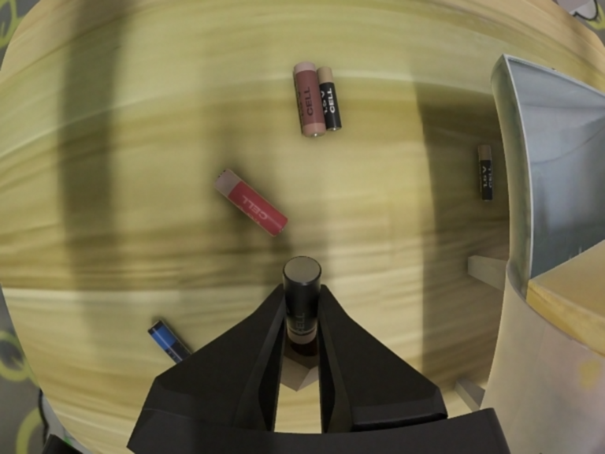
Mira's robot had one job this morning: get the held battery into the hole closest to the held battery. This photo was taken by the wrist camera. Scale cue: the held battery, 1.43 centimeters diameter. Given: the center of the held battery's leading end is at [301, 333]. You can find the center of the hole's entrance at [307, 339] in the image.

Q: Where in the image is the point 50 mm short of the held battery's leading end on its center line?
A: [302, 269]
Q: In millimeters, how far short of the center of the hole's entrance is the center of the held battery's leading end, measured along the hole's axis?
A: 1 mm
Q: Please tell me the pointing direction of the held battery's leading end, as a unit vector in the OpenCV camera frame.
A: [0.00, 0.77, 0.64]
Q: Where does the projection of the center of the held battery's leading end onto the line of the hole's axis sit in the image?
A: [307, 338]
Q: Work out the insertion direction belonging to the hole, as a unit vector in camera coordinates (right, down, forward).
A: [-0.20, 0.79, 0.57]
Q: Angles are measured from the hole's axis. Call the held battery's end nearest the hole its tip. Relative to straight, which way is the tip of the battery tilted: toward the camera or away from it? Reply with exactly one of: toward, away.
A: away
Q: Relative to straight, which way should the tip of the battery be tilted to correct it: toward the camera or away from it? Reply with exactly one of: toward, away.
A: toward
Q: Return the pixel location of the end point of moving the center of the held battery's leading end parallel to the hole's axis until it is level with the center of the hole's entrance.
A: [301, 333]
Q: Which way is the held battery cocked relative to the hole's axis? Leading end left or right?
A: right
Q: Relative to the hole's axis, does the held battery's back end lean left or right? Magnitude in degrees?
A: left, 10°
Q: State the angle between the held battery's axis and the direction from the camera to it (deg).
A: 28°
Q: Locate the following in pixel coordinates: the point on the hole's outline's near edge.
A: [300, 354]
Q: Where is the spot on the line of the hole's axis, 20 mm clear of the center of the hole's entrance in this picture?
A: [316, 318]
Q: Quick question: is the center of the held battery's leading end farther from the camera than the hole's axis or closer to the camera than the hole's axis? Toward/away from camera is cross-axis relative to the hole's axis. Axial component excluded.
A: farther
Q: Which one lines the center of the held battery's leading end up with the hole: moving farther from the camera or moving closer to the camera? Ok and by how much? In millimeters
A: closer, 2 mm
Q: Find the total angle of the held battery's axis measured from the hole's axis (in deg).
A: 12°
